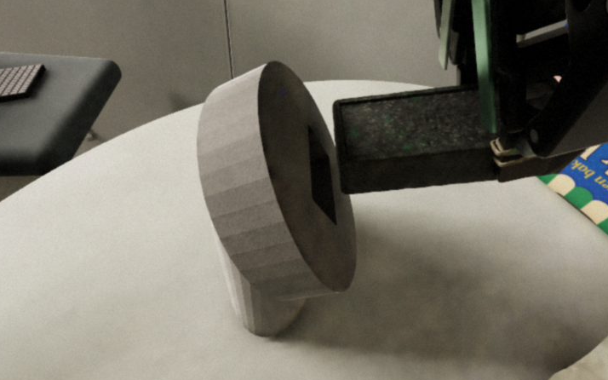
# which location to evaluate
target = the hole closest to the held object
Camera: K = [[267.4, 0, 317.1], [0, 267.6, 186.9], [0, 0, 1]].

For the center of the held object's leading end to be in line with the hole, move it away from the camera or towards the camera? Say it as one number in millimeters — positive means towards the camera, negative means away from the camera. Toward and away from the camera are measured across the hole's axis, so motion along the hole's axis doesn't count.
13.4

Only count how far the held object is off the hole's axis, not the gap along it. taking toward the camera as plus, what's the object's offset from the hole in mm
-13.4 mm

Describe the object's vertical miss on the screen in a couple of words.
Too far up

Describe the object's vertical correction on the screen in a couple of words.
Move it down

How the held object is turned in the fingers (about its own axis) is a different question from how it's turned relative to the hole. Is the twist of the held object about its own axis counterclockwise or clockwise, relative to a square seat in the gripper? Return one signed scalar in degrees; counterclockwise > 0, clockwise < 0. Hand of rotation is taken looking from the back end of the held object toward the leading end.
8

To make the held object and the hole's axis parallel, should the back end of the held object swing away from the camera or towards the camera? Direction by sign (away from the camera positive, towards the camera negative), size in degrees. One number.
-13

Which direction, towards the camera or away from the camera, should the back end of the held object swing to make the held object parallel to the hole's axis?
Towards

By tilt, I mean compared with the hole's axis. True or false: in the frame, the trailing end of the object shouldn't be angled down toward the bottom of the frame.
True

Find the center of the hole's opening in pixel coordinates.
[322, 174]

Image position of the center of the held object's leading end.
[335, 147]

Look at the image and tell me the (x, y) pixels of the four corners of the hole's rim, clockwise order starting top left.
[307, 122], [329, 156], [337, 226], [312, 199]

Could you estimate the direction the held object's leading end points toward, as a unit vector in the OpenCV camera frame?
[-0.99, 0.10, 0.06]

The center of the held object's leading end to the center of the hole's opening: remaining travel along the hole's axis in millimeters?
9.2 mm

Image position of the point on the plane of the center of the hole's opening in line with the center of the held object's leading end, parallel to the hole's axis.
[321, 152]

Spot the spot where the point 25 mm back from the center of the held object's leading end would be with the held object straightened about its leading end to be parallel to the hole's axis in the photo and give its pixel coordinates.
[377, 133]

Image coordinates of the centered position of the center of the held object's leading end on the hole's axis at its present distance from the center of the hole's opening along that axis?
[337, 169]
